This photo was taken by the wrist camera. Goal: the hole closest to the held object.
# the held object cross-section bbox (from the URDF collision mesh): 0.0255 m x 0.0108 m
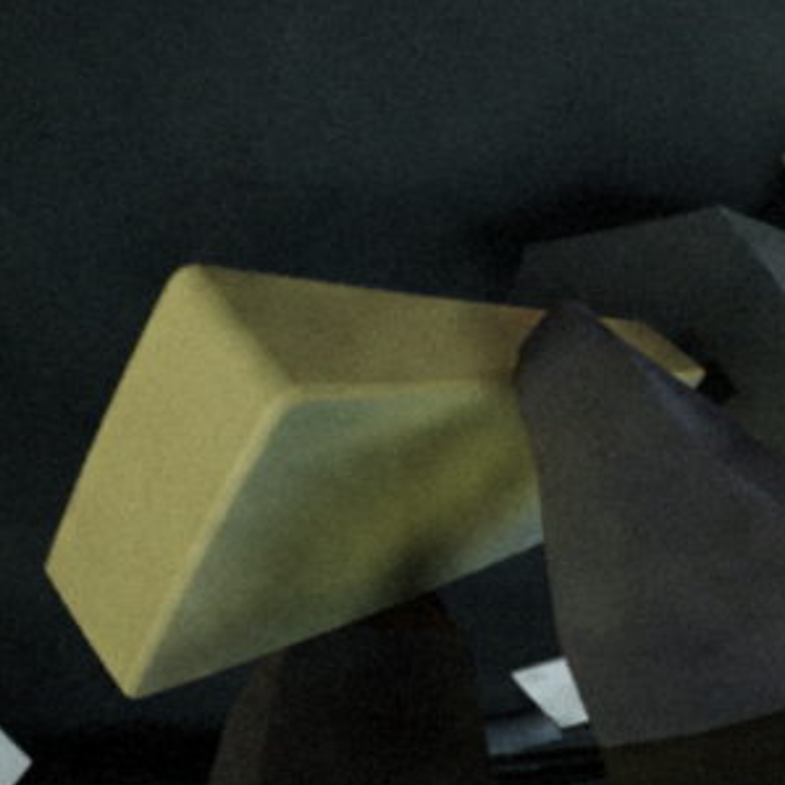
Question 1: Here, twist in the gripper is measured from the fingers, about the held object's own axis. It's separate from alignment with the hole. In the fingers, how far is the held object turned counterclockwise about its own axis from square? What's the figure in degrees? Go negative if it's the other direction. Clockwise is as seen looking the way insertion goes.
15

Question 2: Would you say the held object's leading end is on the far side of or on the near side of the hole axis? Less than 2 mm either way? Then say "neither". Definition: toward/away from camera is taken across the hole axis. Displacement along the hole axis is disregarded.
neither

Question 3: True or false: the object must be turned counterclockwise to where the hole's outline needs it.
False

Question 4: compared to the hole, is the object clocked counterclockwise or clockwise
counterclockwise

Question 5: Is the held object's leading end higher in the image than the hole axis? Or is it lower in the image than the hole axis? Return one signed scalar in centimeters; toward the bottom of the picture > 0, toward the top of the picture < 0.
0.0

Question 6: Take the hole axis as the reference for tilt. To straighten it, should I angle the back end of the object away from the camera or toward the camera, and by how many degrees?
Away from the camera, 6 degrees

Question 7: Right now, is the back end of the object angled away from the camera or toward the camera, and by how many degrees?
Toward the camera, 6 degrees
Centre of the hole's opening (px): (638, 413)
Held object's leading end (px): (621, 421)
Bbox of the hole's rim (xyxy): [548, 317, 739, 503]
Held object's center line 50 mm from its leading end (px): (402, 462)
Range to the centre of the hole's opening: 11.9 cm
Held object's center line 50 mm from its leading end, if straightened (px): (356, 475)
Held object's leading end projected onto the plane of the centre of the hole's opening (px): (639, 416)
